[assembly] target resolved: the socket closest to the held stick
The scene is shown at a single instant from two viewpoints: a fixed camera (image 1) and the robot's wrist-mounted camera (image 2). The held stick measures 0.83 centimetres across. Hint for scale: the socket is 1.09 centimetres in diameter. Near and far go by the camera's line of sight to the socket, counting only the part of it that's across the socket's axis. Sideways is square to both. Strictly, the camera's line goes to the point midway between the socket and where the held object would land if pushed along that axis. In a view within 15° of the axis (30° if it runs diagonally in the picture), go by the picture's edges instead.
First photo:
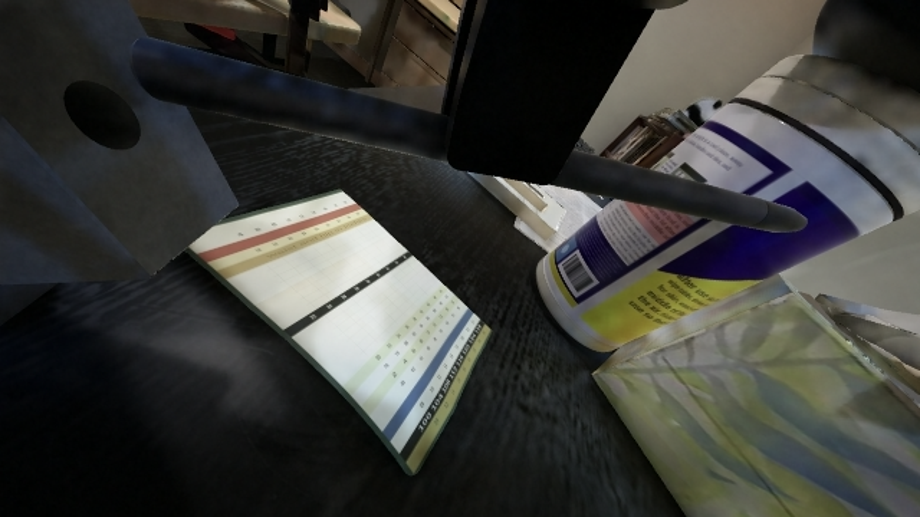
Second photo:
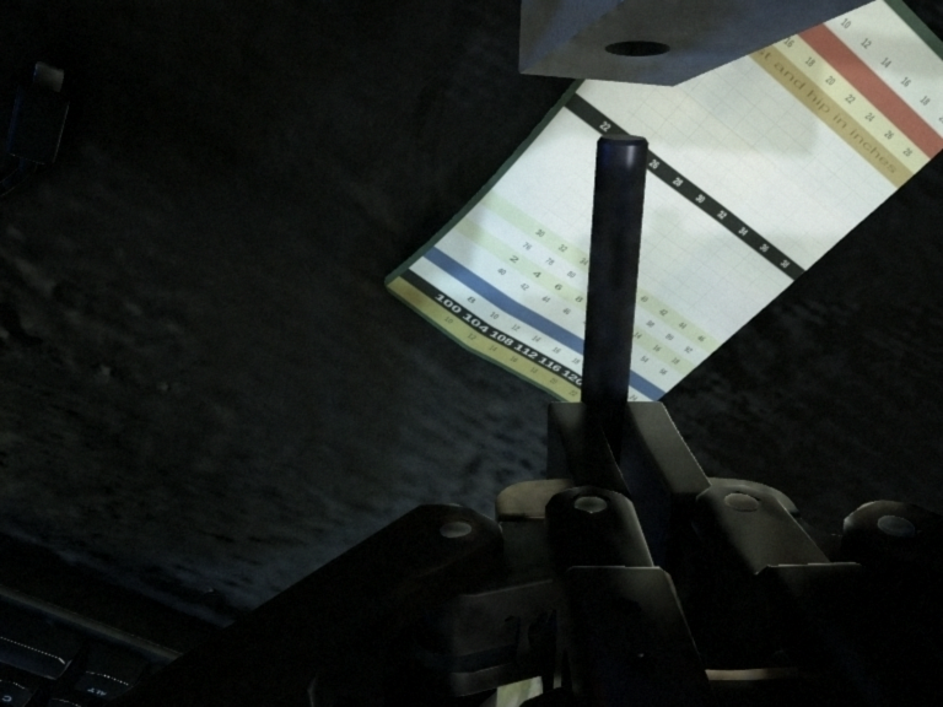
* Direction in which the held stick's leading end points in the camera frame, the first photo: [-0.96, -0.12, -0.27]
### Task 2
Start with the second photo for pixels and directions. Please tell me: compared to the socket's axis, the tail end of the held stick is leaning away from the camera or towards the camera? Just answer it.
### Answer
Away
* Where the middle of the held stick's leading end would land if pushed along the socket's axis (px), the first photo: (37, 68)
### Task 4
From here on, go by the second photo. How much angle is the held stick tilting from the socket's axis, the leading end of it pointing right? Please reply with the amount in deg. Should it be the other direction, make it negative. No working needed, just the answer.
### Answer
1
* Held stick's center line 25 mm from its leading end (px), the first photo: (329, 111)
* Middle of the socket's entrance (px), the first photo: (106, 117)
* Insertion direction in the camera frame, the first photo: [-1.00, 0.04, -0.05]
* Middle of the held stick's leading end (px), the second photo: (623, 137)
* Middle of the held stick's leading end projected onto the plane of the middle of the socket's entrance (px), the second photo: (628, 36)
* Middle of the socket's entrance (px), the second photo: (637, 49)
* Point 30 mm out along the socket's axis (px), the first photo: (280, 115)
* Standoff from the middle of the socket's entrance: 15.8 mm
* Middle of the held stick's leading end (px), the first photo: (150, 68)
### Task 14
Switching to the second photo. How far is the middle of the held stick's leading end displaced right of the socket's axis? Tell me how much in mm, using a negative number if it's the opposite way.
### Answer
-1.6
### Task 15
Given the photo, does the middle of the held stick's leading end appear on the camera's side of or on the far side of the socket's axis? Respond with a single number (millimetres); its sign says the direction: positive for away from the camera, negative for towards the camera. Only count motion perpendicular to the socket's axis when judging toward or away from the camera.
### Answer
-8.5
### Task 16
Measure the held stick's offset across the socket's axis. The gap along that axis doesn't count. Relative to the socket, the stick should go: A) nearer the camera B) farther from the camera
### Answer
B
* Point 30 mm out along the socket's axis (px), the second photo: (628, 229)
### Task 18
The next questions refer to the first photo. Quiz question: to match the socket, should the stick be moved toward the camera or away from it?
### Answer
Away from it
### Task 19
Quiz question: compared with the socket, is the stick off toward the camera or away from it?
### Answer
Toward it
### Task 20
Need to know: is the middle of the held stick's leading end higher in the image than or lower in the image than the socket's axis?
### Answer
Higher
